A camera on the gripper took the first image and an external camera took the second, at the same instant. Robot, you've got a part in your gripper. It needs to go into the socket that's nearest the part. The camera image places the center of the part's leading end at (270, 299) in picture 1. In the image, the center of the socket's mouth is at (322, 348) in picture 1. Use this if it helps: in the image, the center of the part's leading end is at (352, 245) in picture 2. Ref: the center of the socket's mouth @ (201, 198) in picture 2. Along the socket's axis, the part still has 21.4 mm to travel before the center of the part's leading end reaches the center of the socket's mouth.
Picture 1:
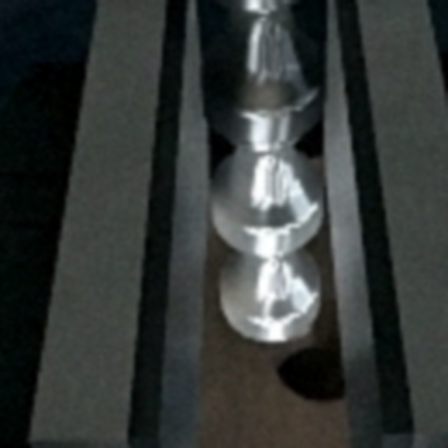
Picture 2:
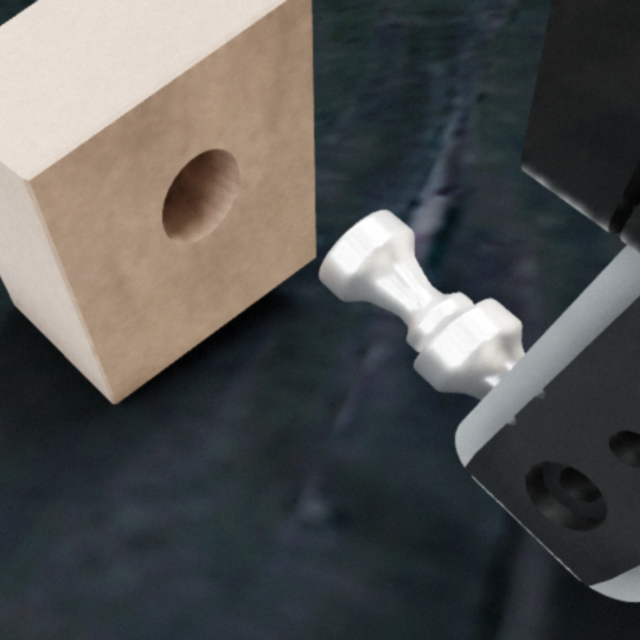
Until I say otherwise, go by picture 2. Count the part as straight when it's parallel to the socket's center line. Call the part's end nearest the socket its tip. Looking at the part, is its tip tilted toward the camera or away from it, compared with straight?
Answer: toward

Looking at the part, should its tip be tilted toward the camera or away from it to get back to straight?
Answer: away

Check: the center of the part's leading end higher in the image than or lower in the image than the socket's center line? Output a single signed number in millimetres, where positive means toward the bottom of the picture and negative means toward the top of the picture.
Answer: -4

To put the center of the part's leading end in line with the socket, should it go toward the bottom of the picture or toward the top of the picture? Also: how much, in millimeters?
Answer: down, 4 mm

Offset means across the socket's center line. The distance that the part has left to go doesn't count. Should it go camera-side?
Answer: Yes.
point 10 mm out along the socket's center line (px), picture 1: (325, 326)
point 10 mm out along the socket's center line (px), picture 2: (249, 228)
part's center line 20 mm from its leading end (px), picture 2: (476, 355)
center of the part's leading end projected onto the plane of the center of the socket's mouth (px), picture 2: (238, 180)
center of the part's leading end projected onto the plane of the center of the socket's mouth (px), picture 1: (271, 350)

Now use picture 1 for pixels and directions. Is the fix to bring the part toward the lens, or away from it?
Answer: Away from the lens, 1 mm.

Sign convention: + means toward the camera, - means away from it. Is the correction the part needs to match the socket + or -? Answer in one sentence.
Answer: The correction is -.
